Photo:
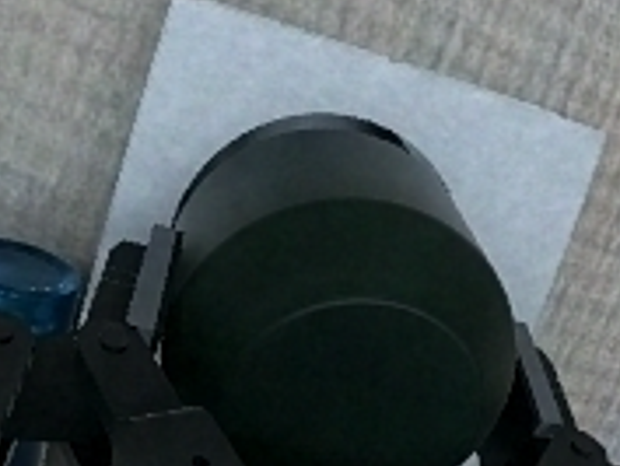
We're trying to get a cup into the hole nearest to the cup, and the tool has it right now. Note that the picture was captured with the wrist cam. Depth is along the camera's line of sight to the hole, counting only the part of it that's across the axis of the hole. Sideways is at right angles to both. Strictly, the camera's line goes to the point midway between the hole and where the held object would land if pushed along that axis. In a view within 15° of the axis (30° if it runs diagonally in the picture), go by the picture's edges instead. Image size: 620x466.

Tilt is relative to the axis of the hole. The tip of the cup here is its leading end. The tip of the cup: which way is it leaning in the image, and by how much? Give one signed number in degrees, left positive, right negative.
-3.6°
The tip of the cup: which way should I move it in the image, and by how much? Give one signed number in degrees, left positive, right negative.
3.6°
